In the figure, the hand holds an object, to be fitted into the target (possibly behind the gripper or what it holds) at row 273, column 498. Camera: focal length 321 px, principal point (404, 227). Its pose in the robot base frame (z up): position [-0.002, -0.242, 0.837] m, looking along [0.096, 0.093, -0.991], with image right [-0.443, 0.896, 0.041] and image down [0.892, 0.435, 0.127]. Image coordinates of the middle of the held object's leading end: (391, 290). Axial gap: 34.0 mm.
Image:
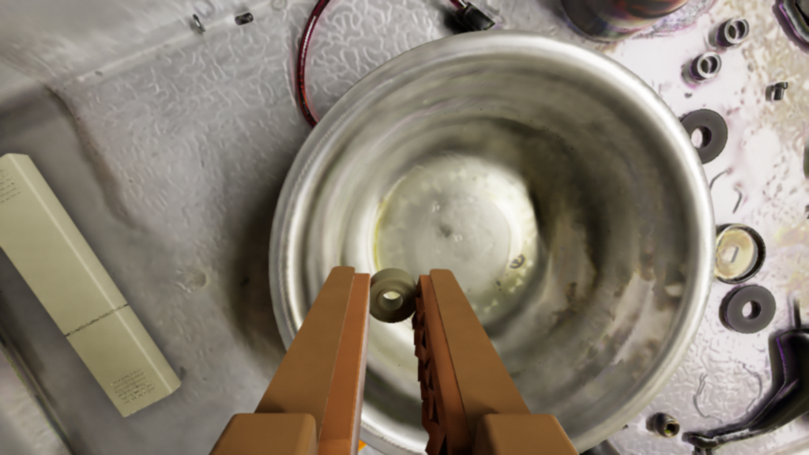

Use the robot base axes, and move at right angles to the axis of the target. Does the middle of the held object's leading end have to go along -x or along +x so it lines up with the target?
-x
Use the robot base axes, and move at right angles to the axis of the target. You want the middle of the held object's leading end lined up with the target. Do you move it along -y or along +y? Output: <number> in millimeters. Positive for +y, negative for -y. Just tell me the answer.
+32.5
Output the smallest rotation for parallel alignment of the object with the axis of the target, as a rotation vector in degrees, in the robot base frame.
[6, -12, 0]
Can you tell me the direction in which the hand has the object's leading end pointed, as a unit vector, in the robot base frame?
[-0.20, -0.10, -0.97]
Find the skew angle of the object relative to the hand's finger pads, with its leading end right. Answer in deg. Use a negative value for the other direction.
0
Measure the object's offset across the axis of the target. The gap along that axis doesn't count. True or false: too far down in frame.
False
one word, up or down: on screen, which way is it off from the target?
up
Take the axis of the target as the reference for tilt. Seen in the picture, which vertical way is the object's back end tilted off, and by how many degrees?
Down, 13°
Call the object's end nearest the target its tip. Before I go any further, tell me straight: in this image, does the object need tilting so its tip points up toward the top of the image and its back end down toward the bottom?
No
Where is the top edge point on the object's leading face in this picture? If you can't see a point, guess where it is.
(391, 267)
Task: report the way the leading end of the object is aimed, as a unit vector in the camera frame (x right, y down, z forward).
[-0.04, -0.35, 0.94]
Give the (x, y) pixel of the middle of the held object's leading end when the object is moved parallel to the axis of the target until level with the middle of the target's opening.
(391, 254)
